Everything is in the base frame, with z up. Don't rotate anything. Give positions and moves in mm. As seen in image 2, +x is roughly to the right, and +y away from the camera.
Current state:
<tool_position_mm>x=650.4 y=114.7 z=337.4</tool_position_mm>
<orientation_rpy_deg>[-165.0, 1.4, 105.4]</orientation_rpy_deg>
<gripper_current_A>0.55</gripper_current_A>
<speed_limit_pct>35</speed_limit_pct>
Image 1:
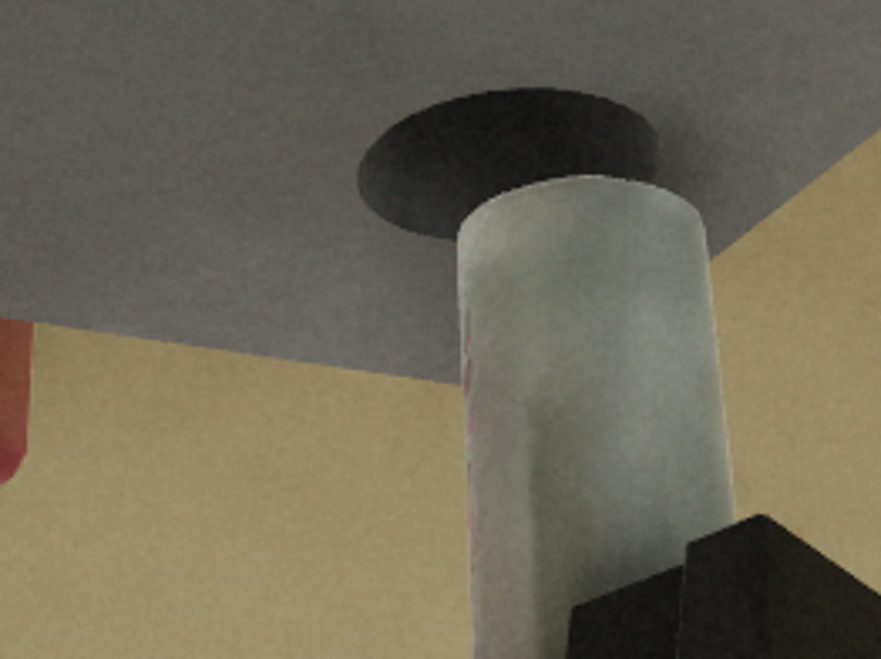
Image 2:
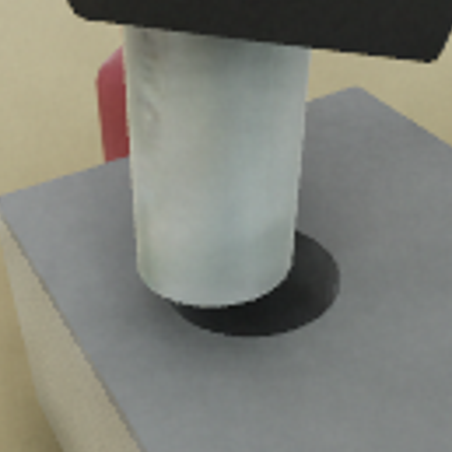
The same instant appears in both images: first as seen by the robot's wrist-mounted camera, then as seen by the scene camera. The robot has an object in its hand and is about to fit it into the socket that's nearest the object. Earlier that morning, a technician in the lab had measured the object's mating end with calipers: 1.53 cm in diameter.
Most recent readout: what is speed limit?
35%

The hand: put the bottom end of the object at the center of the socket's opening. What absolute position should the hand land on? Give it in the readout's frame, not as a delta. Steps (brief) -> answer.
Now at x=650.4 y=114.7 z=337.4
Move by x=3.4 y=2.7 z=-2.6
x: 650.4 + 3.4 = 653.8
y: 114.7 + 2.7 = 117.4
z: 337.4 - 2.6 = 334.8
Answer: x=653.8 y=117.4 z=334.8
